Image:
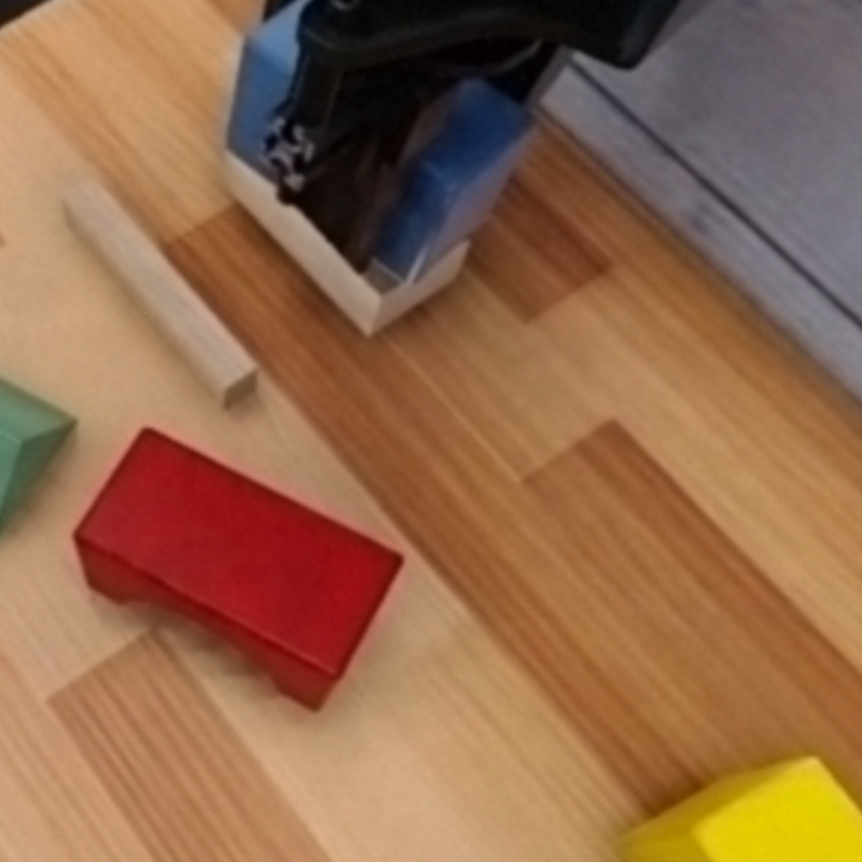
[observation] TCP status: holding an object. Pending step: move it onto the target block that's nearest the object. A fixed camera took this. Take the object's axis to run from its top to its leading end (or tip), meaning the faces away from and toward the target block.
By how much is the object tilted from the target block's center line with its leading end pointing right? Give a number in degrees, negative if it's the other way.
-3

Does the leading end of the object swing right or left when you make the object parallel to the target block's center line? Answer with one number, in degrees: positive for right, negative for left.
3

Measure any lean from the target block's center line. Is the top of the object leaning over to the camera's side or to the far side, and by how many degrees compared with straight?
To the far side, 5 degrees.

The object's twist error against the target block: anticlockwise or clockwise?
The twist error is anticlockwise.

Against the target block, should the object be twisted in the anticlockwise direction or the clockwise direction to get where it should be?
clockwise

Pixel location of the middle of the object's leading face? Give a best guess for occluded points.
[352, 184]

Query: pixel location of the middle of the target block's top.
[346, 185]

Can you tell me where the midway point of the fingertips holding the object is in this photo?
[385, 191]

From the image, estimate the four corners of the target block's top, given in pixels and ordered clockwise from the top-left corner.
[224, 137], [313, 81], [474, 236], [381, 299]

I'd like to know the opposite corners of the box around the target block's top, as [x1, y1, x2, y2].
[224, 81, 474, 299]

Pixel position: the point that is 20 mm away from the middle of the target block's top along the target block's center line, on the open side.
[361, 117]

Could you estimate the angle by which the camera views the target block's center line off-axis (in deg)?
44°

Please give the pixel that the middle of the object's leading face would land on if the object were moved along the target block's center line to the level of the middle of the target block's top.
[349, 194]

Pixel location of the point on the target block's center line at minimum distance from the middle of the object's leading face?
[348, 175]

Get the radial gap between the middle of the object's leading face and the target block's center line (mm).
2.8 mm
